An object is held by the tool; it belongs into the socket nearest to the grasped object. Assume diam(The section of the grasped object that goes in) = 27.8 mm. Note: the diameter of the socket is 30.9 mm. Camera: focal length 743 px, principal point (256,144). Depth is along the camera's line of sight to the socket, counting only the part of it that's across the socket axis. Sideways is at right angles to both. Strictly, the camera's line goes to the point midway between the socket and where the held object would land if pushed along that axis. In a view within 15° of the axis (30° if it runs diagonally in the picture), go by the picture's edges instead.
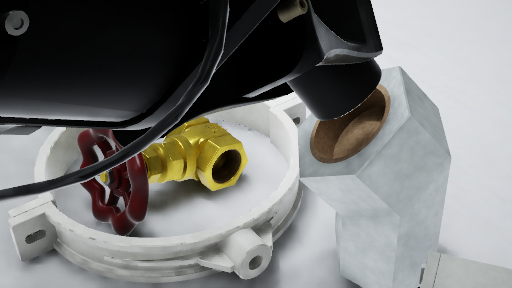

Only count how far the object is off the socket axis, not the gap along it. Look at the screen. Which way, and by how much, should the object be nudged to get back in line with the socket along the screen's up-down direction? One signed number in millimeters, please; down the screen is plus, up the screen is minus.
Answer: +6.8 mm
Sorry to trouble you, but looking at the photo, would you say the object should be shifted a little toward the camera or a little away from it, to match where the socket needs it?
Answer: away
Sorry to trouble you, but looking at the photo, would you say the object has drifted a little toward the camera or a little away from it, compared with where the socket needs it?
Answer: toward
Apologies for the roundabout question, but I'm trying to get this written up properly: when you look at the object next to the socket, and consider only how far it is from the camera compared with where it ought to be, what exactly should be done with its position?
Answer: Move it farther from the camera
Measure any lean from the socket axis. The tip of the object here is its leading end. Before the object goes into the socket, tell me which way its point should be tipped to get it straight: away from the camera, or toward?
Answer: Away
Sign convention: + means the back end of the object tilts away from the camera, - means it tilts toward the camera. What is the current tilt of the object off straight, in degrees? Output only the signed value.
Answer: +9.5
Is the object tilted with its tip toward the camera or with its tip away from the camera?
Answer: It's tilted 9.5° with its tip toward the camera.
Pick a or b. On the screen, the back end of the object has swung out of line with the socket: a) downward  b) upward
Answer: b
